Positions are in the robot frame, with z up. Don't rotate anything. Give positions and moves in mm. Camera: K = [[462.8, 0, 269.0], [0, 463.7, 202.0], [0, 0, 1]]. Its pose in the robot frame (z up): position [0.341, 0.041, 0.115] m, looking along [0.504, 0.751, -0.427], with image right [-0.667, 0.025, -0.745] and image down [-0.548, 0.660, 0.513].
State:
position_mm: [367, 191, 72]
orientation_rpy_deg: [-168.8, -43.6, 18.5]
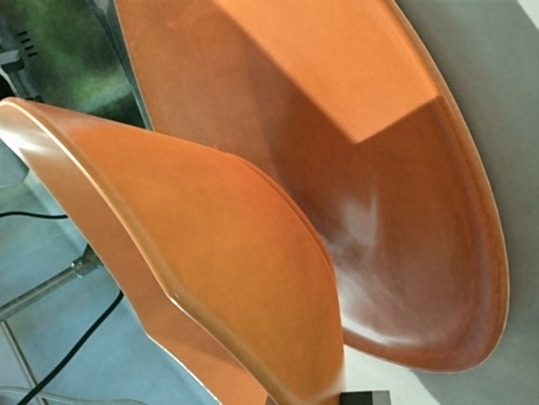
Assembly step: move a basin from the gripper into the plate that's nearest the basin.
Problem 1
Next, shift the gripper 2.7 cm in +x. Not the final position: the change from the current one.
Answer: [27, 0, 0]
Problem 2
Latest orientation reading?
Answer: [-168.8, -43.6, 18.5]
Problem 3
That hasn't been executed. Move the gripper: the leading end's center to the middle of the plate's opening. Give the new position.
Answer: [396, 179, 55]
